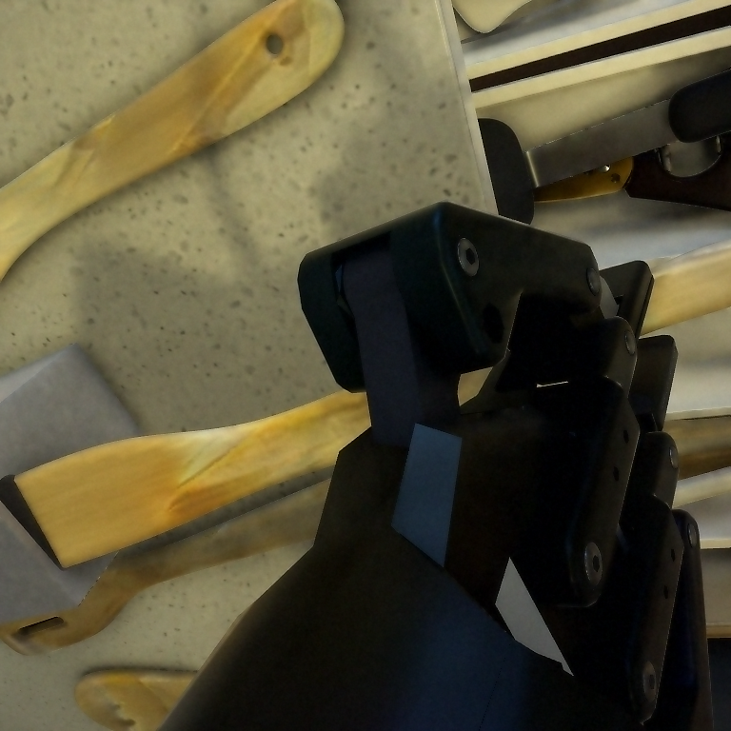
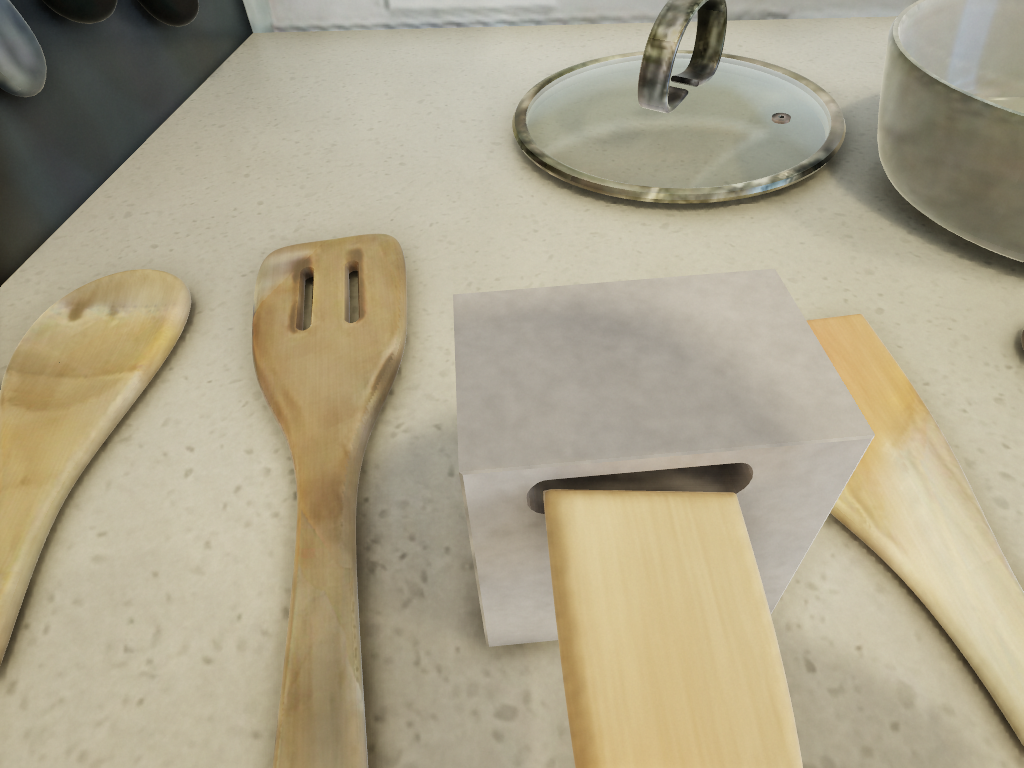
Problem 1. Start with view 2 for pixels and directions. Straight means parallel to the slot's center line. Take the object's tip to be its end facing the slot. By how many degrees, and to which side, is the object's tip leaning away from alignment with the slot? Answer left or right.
2 degrees, right
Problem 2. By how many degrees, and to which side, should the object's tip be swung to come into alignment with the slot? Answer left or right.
2 degrees, left
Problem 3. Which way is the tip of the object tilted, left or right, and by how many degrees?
Right, 2 degrees
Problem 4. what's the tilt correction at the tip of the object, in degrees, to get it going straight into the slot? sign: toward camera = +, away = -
-8°
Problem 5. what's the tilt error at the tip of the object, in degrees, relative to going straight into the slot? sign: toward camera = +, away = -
+8°
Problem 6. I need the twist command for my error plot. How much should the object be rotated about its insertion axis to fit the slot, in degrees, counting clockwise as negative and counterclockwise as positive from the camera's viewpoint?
13°
